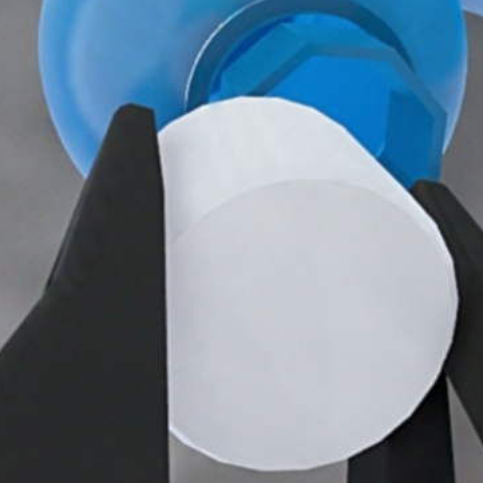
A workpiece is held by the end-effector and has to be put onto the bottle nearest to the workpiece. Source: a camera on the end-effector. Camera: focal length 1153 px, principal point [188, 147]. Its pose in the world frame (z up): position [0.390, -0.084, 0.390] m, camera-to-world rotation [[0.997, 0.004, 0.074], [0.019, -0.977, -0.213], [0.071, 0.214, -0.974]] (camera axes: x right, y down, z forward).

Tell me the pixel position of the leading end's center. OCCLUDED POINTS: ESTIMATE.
[248, 234]
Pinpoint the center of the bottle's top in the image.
[340, 149]
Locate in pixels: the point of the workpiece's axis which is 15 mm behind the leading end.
[277, 289]
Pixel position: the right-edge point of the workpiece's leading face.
[386, 227]
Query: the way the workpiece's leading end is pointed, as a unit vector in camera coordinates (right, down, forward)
[-0.14, -0.28, 0.95]
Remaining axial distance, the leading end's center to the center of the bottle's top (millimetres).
6 mm
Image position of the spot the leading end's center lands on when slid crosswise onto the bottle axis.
[351, 162]
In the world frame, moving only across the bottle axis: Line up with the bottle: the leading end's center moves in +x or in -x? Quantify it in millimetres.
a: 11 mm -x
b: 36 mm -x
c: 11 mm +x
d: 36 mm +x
c
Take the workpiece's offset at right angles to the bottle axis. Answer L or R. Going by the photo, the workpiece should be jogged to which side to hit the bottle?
R
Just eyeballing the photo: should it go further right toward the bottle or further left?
It should go further right.
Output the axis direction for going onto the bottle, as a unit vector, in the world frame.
[0.00, 0.00, -1.00]
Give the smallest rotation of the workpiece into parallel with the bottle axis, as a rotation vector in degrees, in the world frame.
[-4, -4, 0]
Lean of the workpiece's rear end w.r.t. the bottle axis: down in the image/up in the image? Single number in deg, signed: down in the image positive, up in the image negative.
4
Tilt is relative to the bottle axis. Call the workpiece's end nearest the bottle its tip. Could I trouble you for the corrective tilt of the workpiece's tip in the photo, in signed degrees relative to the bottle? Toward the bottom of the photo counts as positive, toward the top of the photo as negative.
+4°
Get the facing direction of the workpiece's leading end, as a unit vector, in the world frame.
[-0.07, 0.07, -1.00]
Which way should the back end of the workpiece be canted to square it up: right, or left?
It should be canted left.
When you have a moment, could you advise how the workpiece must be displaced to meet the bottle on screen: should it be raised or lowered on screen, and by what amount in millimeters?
Raised, 8 mm
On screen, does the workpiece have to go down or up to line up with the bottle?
Up
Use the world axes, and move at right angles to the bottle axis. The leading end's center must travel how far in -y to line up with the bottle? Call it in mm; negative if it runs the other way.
-8
